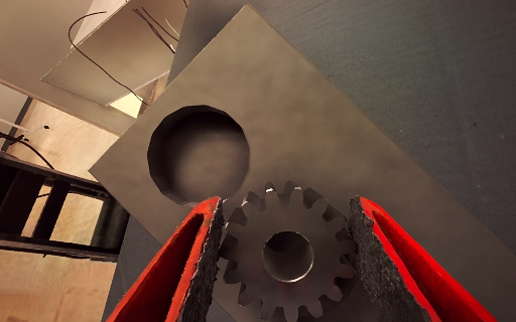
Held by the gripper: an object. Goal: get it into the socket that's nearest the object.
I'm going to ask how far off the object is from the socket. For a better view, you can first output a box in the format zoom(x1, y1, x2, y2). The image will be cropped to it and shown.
zoom(120, 12, 430, 322)
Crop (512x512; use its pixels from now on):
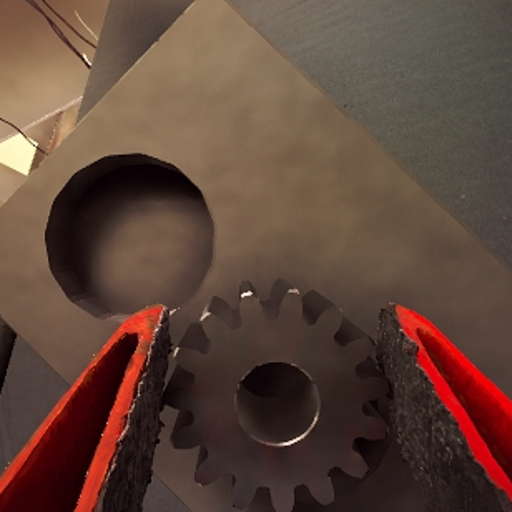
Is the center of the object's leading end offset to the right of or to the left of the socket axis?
Left
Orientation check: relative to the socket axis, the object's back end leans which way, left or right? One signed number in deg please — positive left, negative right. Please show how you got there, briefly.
Leading end at [268, 365]
20 mm back along its center line: [274, 393]
If it were straight, that would be at [271, 391]
The difference has a component of 2.8 px right
At about 5.11 px/mm, that's 2.8 / 5.11 = 0.5 mm
Its back end leans asin(0.5 / 20) = 1° that way, so its leading end points left
So: -1
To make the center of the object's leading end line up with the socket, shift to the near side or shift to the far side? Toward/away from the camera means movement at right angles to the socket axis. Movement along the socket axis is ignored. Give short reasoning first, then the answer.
Leading end at [268, 365], socket at [305, 414]
Gap along the axis ≈ 13.3 mm
Pushed straight in, it lands at [266, 353]
Its miss has a component of 68.1 px to the near side
Scale that way ≈ 3.76 px/mm
Offset = 68.1 / 3.76 = 18.1 mm
So: Far side
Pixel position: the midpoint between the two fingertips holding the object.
[271, 343]
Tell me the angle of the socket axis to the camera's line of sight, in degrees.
21°
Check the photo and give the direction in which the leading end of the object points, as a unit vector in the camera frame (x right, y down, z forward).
[0.02, -0.01, 1.00]
